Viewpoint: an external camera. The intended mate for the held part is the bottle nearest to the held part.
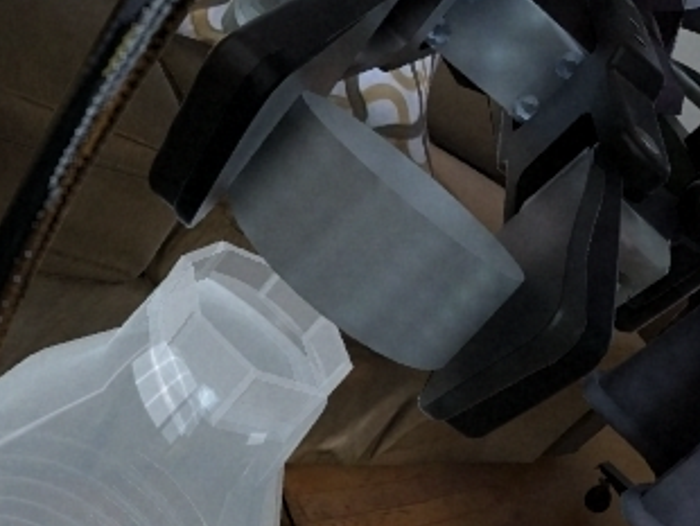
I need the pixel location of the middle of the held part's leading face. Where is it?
(343, 268)
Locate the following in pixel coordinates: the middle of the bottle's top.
(269, 314)
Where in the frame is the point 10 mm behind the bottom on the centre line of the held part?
(404, 196)
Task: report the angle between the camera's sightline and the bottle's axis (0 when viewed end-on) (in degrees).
60
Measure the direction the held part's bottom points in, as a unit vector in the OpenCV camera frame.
[-0.64, 0.74, 0.23]
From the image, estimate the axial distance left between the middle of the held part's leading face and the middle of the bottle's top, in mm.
11.9
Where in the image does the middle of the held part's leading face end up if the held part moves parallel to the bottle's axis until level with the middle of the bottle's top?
(280, 340)
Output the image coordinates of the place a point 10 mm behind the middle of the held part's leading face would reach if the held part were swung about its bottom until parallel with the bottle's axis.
(403, 199)
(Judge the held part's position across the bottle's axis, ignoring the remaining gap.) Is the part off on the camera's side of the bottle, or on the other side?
the camera's side
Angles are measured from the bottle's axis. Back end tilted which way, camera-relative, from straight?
Away from the camera.
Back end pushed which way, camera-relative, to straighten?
Toward the camera.
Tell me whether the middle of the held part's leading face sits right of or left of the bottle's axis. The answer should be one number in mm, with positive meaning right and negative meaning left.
+2.9
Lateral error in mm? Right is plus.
2.9 mm
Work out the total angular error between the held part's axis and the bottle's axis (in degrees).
6
